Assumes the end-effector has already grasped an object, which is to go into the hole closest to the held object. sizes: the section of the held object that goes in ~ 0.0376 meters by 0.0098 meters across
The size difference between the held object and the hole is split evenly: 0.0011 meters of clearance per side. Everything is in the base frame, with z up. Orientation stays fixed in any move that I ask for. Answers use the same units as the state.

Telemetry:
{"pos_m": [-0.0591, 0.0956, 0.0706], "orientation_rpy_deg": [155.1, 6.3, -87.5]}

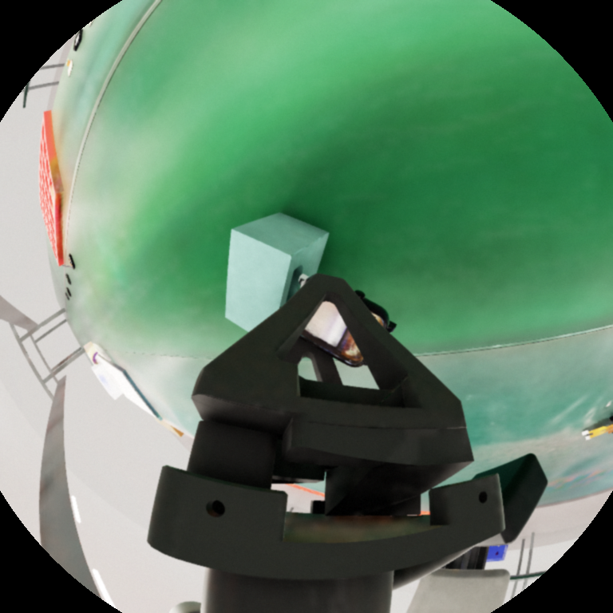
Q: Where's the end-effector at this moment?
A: [-0.0591, 0.0956, 0.0706]

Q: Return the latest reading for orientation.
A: [155.1, 6.3, -87.5]
